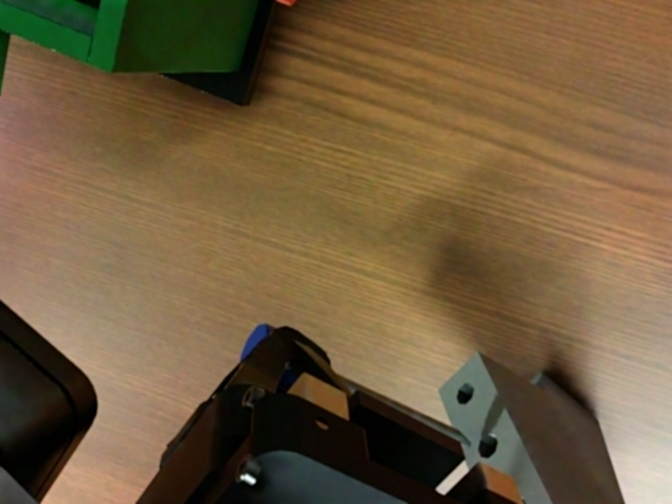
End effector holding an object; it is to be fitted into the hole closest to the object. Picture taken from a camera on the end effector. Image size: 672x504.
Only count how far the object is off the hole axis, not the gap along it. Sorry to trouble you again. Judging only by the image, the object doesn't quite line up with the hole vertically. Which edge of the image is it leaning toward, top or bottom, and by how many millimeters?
Bottom, 2.8 mm

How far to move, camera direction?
4.1 mm toward the camera.

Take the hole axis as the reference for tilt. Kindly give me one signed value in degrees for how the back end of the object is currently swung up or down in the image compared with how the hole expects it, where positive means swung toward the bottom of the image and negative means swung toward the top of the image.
+2°

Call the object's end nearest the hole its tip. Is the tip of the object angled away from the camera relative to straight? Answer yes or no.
no
